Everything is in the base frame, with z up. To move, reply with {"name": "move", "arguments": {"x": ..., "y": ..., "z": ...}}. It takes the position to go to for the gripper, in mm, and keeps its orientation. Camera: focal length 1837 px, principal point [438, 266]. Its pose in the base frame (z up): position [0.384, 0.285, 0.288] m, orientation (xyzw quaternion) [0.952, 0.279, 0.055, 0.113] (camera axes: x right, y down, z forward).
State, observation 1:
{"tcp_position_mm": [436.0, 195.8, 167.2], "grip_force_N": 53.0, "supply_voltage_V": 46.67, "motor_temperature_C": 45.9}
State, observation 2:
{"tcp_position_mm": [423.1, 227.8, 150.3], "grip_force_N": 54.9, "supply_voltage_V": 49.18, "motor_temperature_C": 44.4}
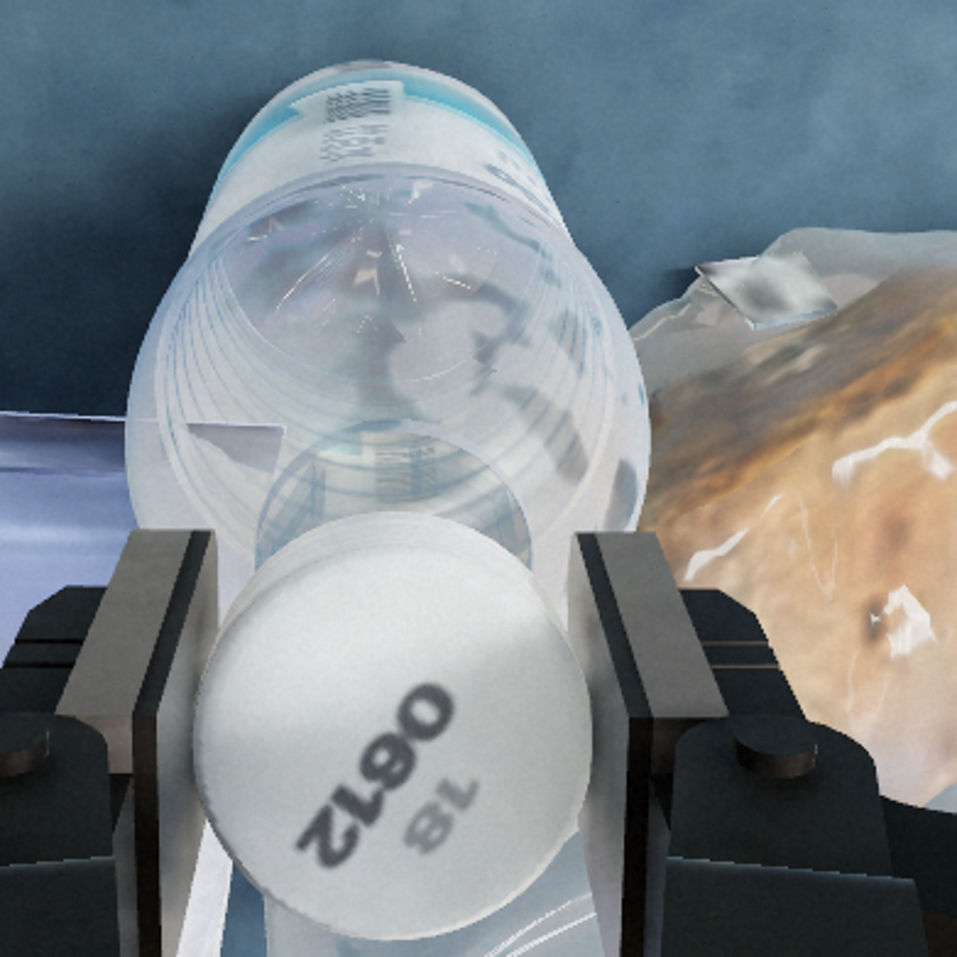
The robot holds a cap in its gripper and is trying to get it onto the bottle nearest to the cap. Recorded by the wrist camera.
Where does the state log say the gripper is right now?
[423.1, 227.8, 150.3]
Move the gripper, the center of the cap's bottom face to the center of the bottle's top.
{"name": "move", "arguments": {"x": 421.6, "y": 230.9, "z": 144.6}}
